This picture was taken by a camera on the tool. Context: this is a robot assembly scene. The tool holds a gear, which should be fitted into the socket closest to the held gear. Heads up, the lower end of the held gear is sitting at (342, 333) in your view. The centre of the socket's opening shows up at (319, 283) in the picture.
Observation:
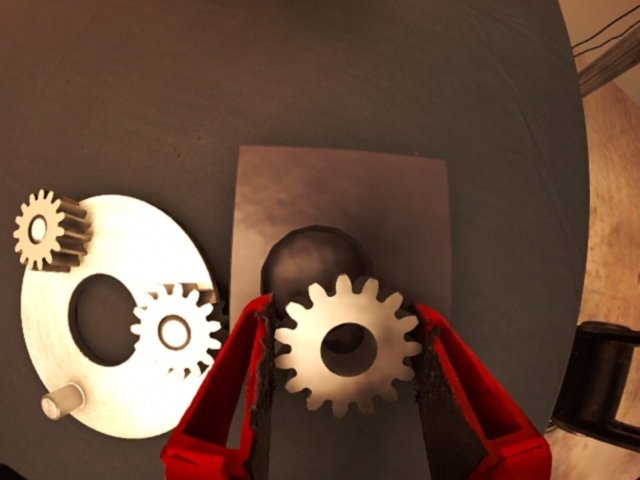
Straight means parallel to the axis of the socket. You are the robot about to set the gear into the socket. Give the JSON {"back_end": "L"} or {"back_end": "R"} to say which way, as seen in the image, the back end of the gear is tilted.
{"back_end": "L"}
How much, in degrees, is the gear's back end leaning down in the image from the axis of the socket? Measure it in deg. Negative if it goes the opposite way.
1
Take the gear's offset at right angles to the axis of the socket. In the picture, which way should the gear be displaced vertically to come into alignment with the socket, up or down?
Up
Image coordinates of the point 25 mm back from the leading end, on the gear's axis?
(348, 350)
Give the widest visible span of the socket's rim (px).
116 px
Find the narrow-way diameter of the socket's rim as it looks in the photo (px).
115 px
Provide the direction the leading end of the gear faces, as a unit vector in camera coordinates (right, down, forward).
[0.01, 0.11, 0.99]
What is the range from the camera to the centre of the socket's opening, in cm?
12.4 cm
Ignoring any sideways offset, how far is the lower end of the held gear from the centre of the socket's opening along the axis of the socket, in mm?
Hard to tell from nearly end-on: roughly 5 to 18 mm. A side view would settle it.
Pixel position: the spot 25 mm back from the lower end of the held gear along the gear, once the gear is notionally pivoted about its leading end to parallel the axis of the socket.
(358, 347)
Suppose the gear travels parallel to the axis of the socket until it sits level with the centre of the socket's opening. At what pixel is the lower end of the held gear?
(336, 328)
